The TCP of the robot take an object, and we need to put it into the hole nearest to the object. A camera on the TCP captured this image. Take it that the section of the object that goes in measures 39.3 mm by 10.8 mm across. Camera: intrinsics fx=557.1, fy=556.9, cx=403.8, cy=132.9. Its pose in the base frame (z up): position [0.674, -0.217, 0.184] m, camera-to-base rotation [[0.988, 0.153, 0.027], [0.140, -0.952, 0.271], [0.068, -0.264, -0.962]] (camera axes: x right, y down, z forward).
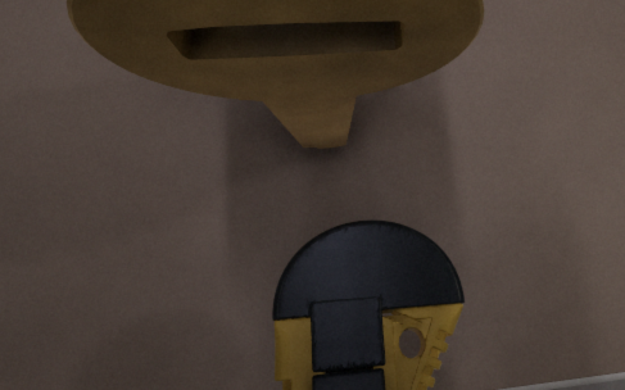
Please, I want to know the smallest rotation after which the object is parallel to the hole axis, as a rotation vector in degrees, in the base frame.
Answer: [7, 2, 0]
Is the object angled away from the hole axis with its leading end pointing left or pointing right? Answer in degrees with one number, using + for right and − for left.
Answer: 0
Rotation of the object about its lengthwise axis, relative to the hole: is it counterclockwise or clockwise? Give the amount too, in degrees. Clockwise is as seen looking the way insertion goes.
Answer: Clockwise, 1°
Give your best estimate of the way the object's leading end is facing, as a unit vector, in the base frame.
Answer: [-0.22, 0.97, -0.12]
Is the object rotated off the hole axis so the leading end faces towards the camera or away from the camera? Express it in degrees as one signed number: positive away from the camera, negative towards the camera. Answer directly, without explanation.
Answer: 7
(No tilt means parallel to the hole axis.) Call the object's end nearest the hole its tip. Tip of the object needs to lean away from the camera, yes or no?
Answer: No
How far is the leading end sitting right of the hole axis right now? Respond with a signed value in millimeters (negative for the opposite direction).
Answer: 13
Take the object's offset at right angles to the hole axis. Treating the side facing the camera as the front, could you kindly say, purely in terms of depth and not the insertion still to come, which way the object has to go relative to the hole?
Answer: Toward the front
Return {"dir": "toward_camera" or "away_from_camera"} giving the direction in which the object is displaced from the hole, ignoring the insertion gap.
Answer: {"dir": "away_from_camera"}
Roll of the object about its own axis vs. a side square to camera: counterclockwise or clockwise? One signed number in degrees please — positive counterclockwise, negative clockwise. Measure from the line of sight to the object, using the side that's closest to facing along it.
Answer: -1
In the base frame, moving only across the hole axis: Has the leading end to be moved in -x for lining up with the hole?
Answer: Yes
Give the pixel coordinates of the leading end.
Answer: (364, 223)
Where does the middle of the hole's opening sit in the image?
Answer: (291, 40)
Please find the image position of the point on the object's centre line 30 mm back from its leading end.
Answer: (374, 369)
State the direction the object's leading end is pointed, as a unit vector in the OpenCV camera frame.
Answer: [-0.09, -0.92, 0.37]
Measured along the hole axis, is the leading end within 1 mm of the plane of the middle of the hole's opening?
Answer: No
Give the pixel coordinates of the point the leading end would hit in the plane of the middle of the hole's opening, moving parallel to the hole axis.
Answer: (355, 86)
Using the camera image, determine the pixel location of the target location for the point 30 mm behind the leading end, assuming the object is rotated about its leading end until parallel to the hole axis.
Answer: (372, 368)
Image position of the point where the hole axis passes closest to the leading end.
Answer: (296, 212)
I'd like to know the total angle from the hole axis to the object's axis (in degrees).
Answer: 7°
